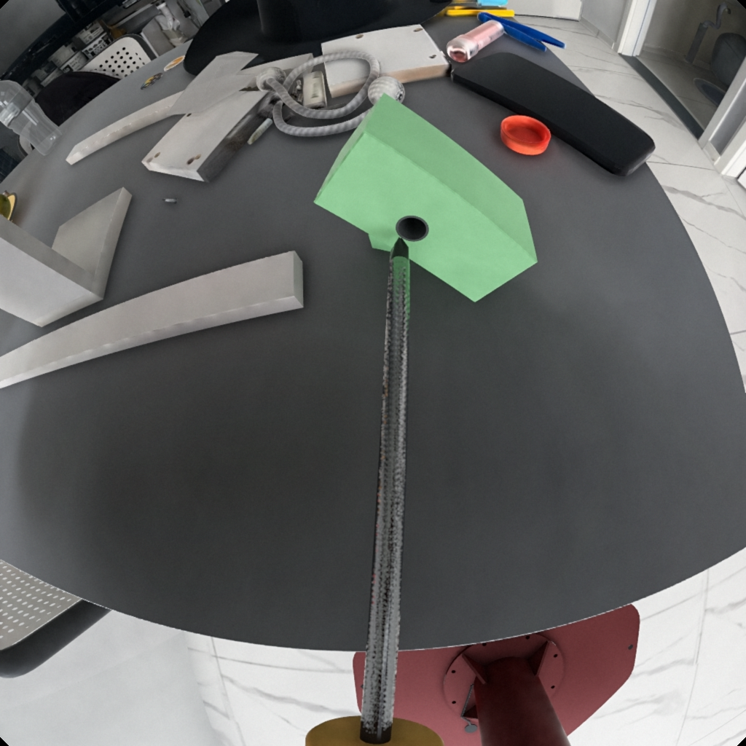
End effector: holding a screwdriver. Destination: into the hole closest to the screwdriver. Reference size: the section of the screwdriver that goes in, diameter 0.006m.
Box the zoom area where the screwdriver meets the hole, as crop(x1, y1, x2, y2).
crop(350, 210, 450, 310)
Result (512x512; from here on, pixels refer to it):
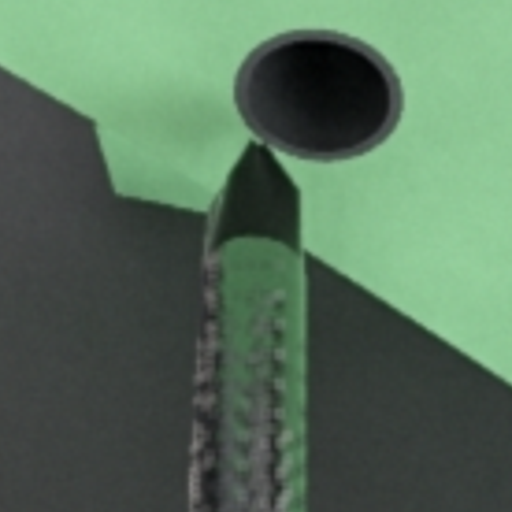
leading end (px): (255,147)
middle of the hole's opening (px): (318,96)
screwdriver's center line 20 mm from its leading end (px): (250,372)
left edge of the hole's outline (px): (246,85)
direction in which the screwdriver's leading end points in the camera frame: [0.06, -0.86, 0.50]
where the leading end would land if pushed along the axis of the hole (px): (260,121)
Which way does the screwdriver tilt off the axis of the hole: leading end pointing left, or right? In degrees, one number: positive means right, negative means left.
-5
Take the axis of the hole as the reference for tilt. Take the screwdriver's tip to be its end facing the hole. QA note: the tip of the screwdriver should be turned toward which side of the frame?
Right
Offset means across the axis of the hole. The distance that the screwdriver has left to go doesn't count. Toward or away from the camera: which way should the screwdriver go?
Toward the camera
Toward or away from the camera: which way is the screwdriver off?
Away from the camera
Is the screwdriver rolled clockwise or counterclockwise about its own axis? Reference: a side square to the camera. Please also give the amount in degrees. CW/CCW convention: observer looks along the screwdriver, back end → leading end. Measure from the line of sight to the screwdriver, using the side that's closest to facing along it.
clockwise, 23 degrees
